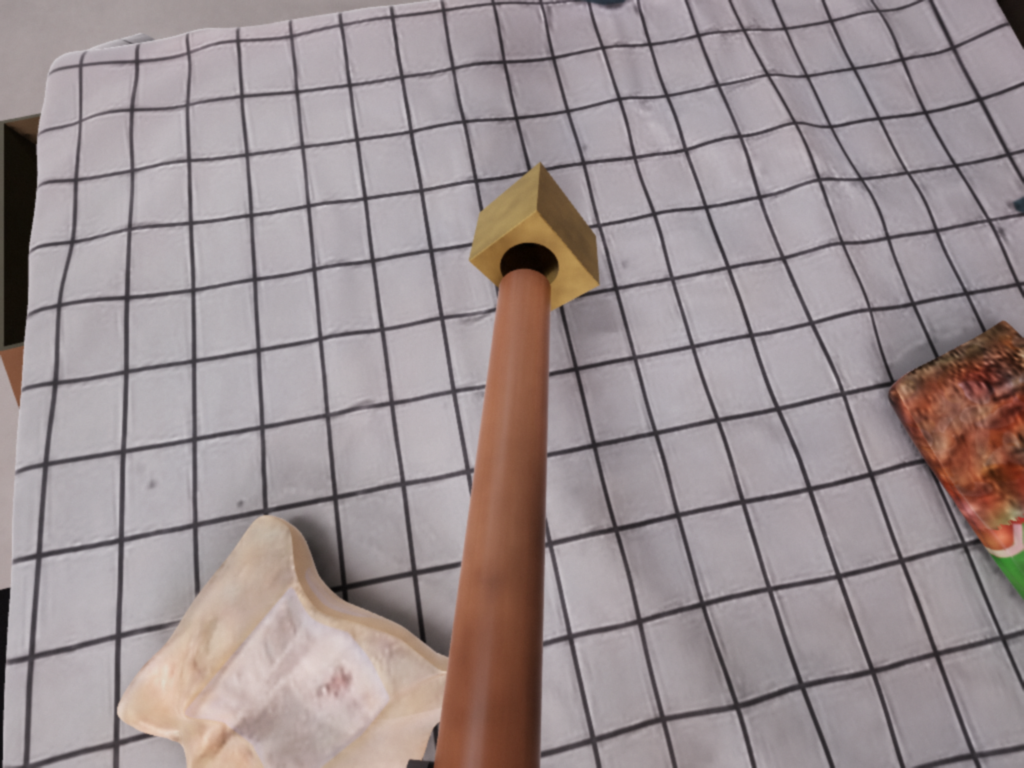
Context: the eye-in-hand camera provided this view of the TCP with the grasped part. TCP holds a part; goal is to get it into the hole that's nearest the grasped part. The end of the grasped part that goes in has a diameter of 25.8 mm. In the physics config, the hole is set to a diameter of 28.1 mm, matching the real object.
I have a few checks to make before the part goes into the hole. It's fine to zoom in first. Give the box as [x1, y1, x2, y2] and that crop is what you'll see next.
[380, 210, 640, 470]
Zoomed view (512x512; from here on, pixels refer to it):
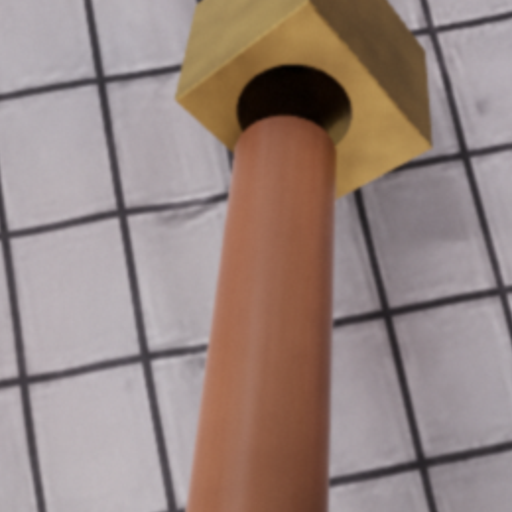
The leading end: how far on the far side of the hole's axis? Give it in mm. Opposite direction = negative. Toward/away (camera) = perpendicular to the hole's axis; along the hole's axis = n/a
+10.2
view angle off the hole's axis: 39°
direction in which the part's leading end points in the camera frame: [0.07, -0.83, 0.56]
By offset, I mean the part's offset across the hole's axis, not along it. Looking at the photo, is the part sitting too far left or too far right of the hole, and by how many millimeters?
Too far left, 1.2 mm
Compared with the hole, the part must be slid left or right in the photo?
Right
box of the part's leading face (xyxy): [234, 113, 336, 192]
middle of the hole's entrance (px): (294, 114)
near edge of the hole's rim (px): (298, 64)
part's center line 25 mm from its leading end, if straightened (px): (278, 228)
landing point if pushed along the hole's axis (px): (286, 147)
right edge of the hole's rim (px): (351, 119)
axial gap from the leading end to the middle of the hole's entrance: 3.1 mm
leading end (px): (285, 155)
